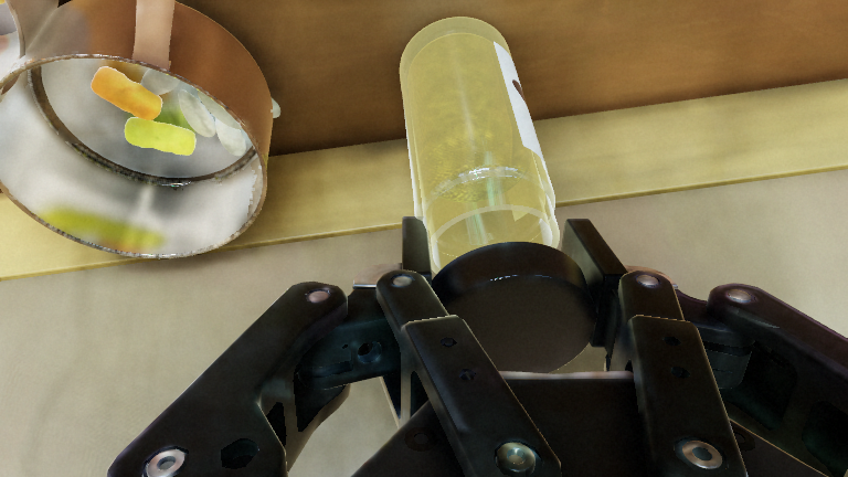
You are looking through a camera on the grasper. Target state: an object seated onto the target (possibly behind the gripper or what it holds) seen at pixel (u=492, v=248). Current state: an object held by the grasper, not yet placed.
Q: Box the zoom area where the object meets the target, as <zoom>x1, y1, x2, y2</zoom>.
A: <zoom>390, 180, 640, 430</zoom>
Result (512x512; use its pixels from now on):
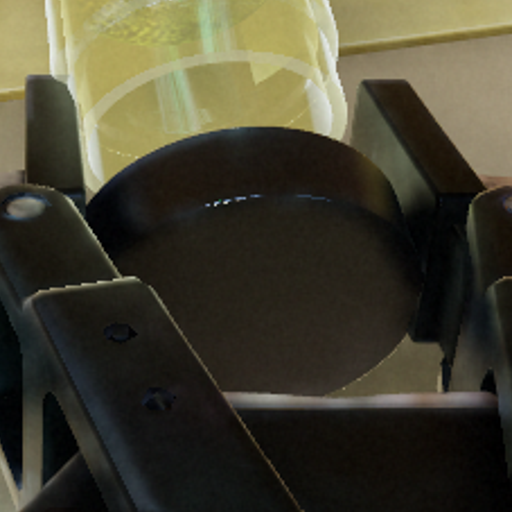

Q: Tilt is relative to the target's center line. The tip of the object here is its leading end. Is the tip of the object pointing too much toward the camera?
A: No

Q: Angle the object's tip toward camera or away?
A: toward

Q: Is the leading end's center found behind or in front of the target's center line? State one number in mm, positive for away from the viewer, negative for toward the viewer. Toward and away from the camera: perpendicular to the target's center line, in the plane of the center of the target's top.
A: +2.9

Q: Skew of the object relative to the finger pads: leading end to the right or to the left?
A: left
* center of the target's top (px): (209, 141)
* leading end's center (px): (233, 247)
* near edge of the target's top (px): (191, 55)
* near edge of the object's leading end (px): (209, 129)
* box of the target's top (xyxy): [71, 51, 347, 214]
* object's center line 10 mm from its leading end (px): (247, 307)
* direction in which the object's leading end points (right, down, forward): [-0.06, -0.67, 0.74]
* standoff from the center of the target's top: 15.6 mm
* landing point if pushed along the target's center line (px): (214, 151)
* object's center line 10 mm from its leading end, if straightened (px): (248, 315)
